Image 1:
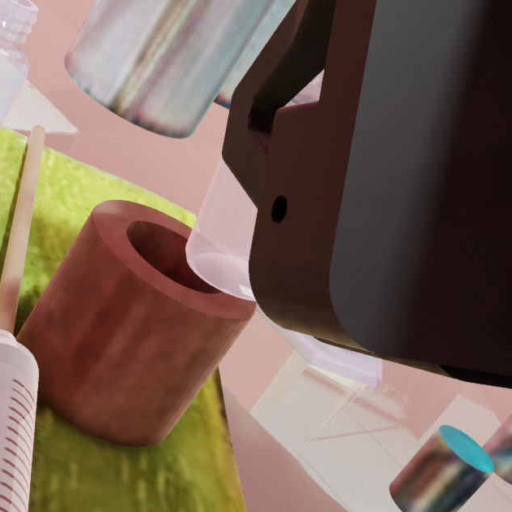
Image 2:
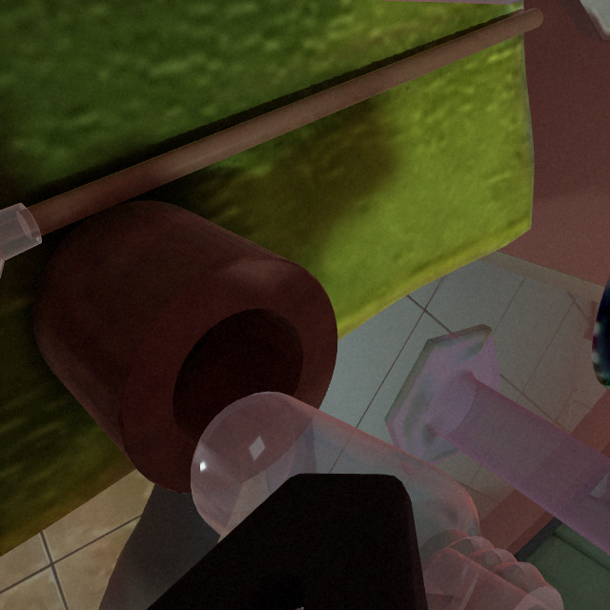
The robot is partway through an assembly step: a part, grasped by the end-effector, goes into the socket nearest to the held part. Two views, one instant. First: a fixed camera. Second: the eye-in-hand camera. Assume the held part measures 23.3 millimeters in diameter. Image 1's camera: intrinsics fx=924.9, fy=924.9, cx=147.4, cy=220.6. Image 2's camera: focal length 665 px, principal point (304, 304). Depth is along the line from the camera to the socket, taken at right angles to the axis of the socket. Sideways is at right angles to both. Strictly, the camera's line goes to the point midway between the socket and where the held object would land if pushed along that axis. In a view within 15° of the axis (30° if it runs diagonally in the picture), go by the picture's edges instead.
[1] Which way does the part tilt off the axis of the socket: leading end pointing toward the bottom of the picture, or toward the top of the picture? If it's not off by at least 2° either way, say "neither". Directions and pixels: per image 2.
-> down

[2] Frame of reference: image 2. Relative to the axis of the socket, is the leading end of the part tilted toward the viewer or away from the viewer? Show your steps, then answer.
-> Leading end at (250, 458)
30 mm back along its center line: (377, 543)
If it were straight, that would be at (382, 576)
The difference has a component of 19.3 px toward the viewer
At about 3.82 px/mm, that's 19.3 / 3.82 = 5.1 mm
Its back end leans asin(5.1 / 30) = 10° that way, so its leading end points away from the viewer
Answer: away

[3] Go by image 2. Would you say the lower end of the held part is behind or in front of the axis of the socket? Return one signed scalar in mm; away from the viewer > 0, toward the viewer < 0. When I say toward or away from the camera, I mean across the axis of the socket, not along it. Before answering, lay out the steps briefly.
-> Image 2: leading end at (250, 458), socket at (242, 381)
Image 1: leading end at (234, 275), socket at (176, 256)
Let g be the gap along the axis, d the offset away from image 2's camera, and s the offset downward in image 2
s ≈ 8.4 mm
In image 2 it looks 8.4 mm out along the axis: 0.7 g + 0.71 d - 0.04 s = 8.4
In image 1 it looks 12.3 mm across the axis (right is positive): 0.72 d + 0.69 s = 12.3
Solving: g = 3.3 mm, d = 9.0 mm
Answer: 9.0
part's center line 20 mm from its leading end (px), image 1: (269, 191)
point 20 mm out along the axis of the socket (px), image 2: (324, 444)
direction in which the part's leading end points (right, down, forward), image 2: [-0.59, -0.17, 0.79]
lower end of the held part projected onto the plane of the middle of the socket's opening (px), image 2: (237, 447)
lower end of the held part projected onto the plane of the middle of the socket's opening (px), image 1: (225, 287)

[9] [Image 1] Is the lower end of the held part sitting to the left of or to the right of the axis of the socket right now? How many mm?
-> 12.2 mm right
